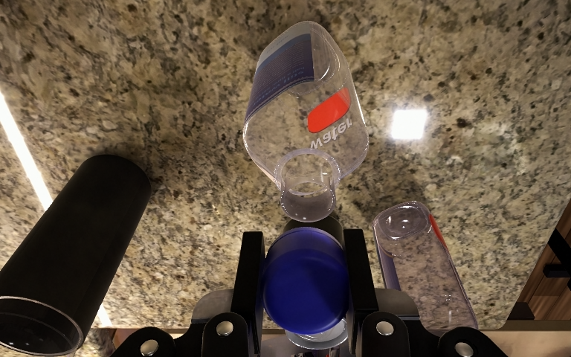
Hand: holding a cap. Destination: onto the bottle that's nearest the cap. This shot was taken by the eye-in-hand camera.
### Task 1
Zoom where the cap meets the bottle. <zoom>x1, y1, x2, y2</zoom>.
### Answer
<zoom>170, 127, 400, 357</zoom>
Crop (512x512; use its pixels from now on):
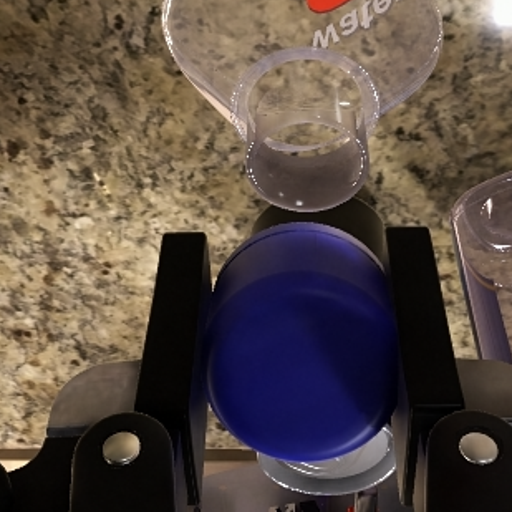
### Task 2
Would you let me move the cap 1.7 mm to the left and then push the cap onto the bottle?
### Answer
Not yet. That move goes the wrong way. Tilt the cap's tail end 25° away from the viewer, pivoting on its leading end. Shift the cap 1.7 mm to the right. Then guide it straight on.
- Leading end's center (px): (302, 308)
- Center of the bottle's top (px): (307, 166)
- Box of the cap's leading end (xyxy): [212, 221, 394, 391]
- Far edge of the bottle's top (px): (308, 212)
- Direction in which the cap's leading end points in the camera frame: [0.06, -0.20, 0.98]
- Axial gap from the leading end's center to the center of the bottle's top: 37.6 mm
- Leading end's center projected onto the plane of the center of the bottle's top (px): (298, 164)
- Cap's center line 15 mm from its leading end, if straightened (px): (304, 383)
